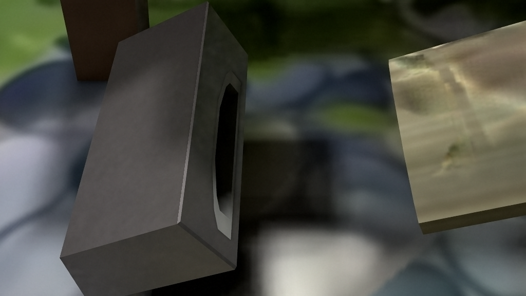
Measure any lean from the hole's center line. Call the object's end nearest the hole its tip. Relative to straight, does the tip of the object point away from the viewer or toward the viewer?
toward
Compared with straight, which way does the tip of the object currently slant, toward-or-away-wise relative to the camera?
Toward the camera
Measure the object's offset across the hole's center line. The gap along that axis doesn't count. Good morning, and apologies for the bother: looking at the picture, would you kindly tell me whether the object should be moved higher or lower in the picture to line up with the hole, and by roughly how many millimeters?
Higher, by 11.6 mm
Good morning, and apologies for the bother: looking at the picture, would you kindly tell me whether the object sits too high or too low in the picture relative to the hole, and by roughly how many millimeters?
Too low, by 11.6 mm
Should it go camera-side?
No.
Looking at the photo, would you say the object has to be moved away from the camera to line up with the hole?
Yes
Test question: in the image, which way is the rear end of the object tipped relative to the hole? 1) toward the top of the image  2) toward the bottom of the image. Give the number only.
2
